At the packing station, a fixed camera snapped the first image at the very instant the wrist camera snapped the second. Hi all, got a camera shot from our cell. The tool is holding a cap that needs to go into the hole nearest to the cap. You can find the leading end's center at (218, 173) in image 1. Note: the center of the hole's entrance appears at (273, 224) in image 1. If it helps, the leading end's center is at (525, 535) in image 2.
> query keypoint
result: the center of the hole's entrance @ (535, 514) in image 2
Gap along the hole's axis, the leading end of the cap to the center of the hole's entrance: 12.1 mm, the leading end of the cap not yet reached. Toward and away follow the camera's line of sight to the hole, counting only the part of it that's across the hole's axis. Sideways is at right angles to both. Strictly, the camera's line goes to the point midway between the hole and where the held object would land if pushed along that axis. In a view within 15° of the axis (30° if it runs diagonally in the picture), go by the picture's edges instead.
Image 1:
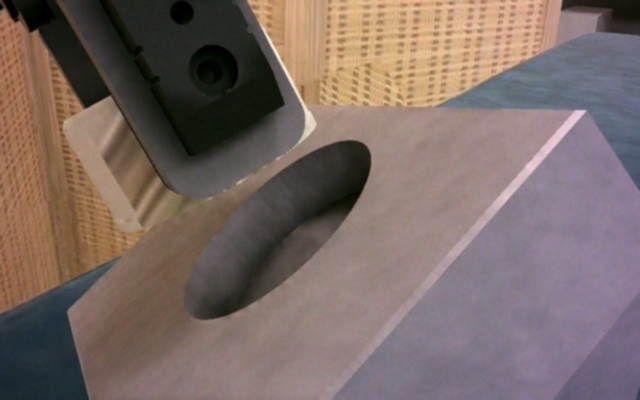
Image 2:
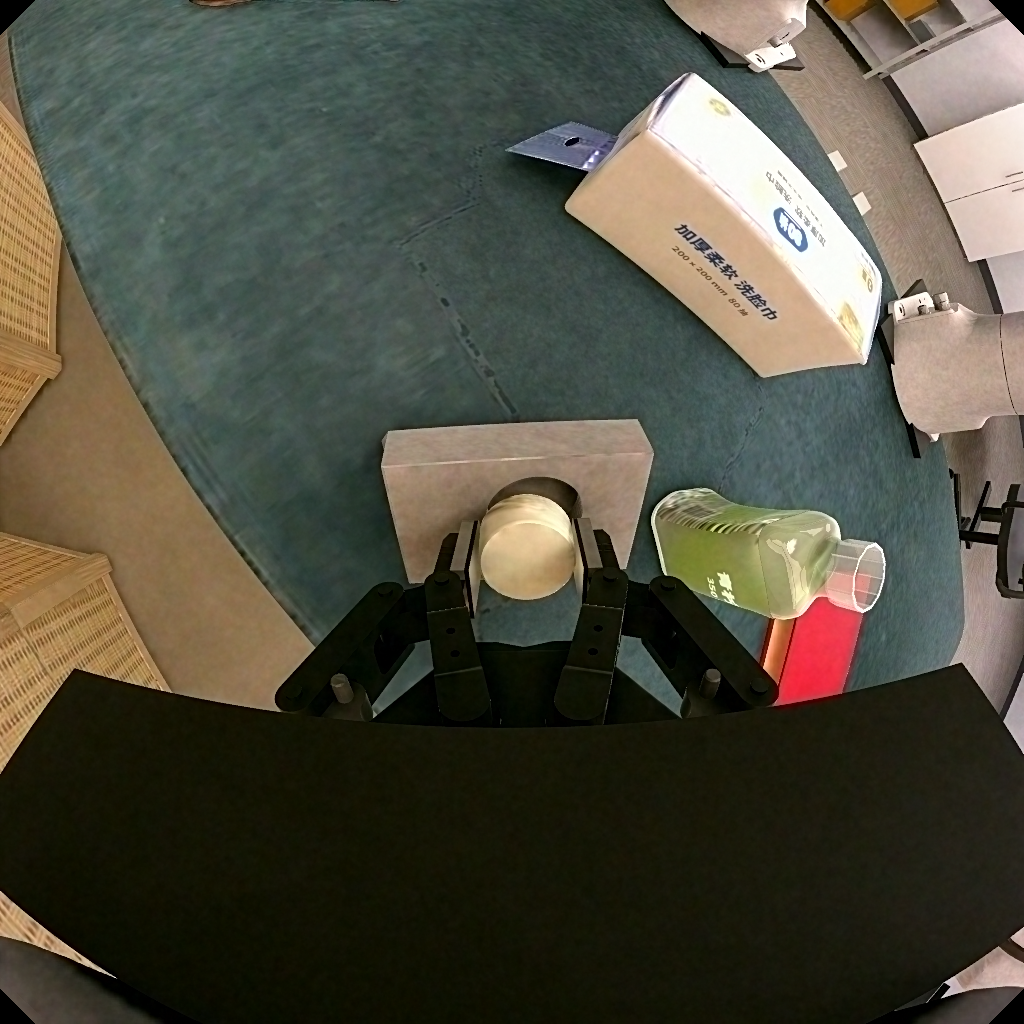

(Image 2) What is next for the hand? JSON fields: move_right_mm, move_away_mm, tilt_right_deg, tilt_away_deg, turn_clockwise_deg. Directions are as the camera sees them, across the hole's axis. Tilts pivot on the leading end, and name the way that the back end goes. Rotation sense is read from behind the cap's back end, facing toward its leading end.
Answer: {"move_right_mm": 5.2, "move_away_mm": 0.4, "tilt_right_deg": 2, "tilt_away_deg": 15, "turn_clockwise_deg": 0}
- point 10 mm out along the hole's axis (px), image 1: (235, 184)
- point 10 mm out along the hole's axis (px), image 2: (537, 531)
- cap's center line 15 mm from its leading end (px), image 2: (527, 556)
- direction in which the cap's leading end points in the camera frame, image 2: [-0.01, -0.48, 0.87]
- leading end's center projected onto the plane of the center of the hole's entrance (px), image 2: (523, 515)
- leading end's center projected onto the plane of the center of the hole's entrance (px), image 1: (263, 220)
